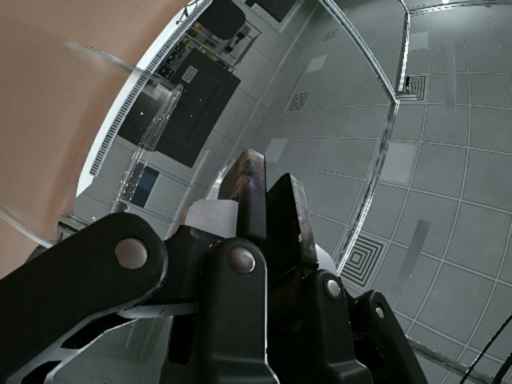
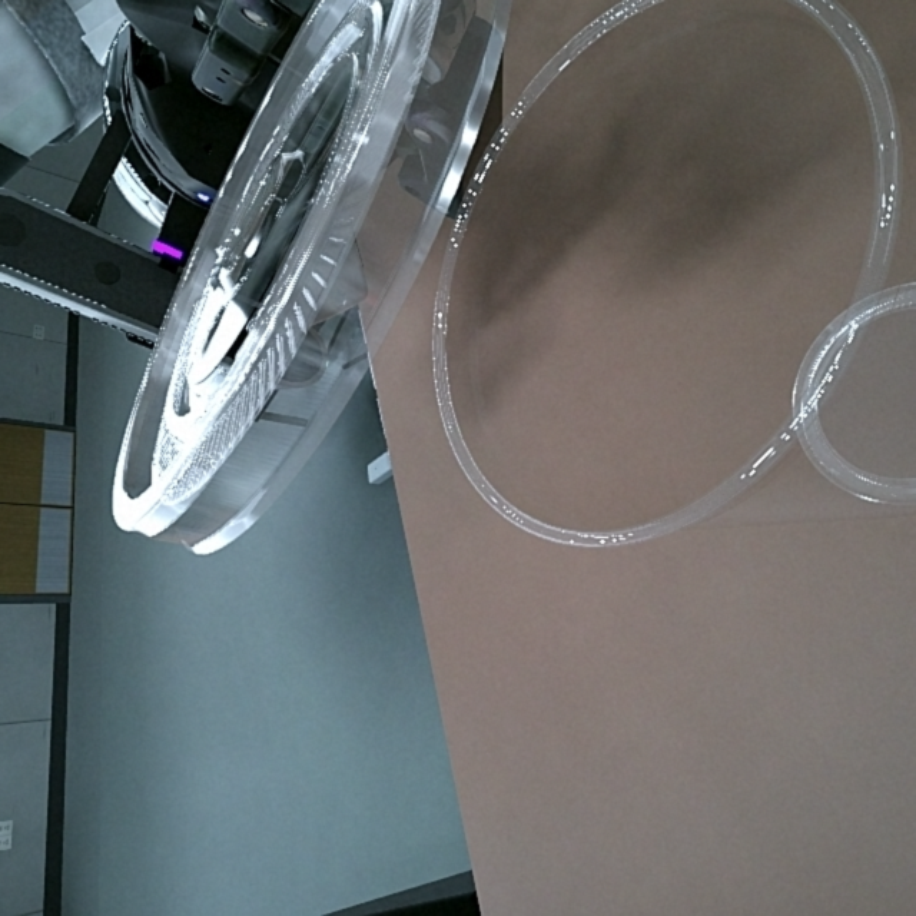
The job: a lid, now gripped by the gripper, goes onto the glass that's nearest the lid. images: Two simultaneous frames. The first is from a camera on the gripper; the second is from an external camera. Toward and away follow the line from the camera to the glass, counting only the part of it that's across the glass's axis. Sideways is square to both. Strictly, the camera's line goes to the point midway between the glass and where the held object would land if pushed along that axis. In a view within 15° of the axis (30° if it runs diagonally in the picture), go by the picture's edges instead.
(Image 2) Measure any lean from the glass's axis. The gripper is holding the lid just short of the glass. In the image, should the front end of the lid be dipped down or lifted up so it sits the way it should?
up

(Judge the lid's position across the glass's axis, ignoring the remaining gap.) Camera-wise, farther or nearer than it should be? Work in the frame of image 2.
Farther

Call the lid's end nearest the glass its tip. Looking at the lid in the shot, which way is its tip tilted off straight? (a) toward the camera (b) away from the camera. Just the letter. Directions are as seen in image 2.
a

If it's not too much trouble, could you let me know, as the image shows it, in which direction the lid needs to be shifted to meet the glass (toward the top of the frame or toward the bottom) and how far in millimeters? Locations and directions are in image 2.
Toward the top of the frame, 12.9 mm

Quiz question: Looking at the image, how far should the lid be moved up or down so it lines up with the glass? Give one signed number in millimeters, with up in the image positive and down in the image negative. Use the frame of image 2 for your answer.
+12.9 mm
